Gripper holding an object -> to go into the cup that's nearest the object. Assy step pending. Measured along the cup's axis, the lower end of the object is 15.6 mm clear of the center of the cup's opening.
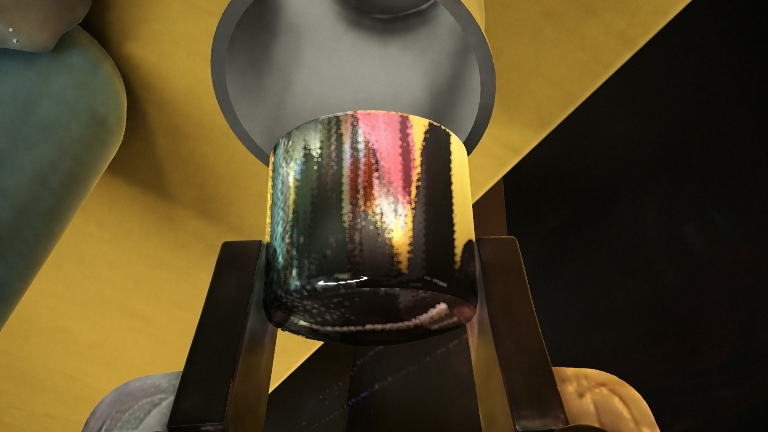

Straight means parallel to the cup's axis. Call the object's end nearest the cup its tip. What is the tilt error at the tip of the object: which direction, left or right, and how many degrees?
Left, 10°
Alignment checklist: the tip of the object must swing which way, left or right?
right
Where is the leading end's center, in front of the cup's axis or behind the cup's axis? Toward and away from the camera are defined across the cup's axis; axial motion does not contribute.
behind
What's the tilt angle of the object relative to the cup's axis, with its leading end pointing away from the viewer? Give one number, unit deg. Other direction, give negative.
-20
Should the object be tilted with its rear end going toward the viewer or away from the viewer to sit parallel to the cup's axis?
toward
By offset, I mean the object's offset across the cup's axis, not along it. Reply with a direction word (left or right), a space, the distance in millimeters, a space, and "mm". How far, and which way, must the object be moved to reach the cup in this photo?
left 5.9 mm
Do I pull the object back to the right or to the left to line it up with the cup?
left
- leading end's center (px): (369, 162)
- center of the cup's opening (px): (352, 92)
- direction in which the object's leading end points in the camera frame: [-0.02, -0.91, 0.42]
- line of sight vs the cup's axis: 33°
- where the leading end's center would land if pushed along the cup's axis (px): (376, 116)
